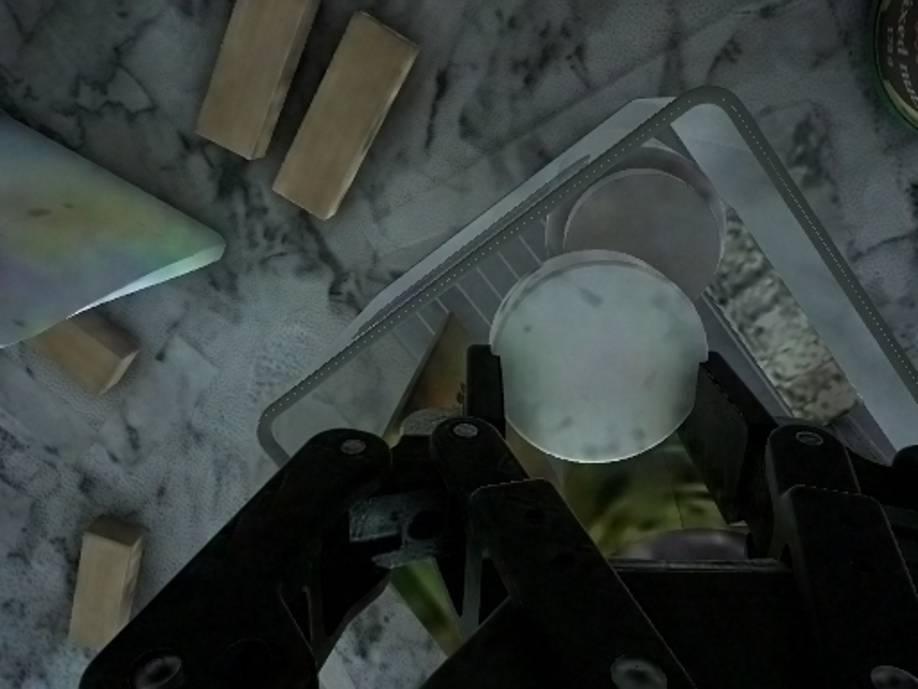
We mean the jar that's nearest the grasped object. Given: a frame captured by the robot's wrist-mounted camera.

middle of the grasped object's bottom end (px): [589, 348]
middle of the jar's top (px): [640, 251]
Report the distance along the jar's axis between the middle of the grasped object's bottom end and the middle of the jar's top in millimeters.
Hard to tell from nearly end-on: roughly 26 to 47 mm. A side view would settle it.
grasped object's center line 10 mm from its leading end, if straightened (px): [591, 363]
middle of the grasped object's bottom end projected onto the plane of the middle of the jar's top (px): [584, 304]
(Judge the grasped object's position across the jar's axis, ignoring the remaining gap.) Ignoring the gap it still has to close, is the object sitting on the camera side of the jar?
No
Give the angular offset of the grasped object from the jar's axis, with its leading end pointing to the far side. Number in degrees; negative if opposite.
1
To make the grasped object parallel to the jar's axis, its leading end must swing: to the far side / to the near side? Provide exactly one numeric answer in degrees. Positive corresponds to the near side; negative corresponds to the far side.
1
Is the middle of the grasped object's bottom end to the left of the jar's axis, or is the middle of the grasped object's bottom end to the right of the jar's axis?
left
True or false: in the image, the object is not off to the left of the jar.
False
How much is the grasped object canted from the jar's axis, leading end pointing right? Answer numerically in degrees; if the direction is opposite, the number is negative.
-7
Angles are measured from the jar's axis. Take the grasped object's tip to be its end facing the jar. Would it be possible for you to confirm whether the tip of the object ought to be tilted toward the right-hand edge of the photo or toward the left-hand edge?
It ought to be tilted toward the right-hand edge.
